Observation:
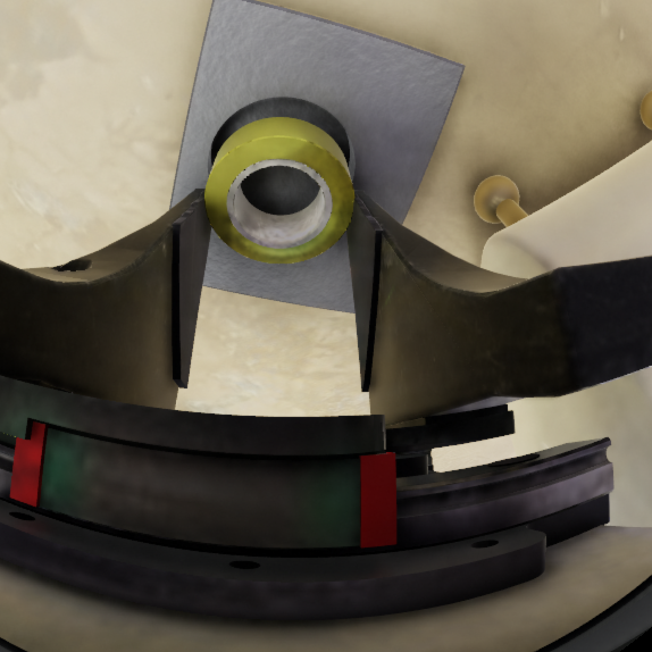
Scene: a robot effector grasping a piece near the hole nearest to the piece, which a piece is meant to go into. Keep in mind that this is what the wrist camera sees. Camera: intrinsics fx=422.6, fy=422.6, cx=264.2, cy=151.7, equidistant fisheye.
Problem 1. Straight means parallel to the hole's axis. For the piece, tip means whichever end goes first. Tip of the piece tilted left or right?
Right
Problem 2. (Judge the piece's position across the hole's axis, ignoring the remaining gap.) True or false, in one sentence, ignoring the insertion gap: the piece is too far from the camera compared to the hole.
True, it is too far from the camera.
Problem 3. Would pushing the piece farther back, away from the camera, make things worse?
Yes
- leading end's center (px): [280, 181]
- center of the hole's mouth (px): [281, 169]
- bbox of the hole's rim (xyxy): [207, 97, 355, 232]
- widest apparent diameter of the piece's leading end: 136 px
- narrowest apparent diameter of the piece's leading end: 119 px
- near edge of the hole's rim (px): [275, 97]
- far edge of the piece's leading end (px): [285, 236]
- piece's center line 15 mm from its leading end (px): [279, 203]
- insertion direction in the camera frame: [0.00, -0.37, 0.93]
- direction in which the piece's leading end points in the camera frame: [0.05, -0.42, 0.91]
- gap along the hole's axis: 3 mm
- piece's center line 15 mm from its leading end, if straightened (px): [282, 201]
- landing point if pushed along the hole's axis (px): [280, 177]
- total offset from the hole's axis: 3 mm
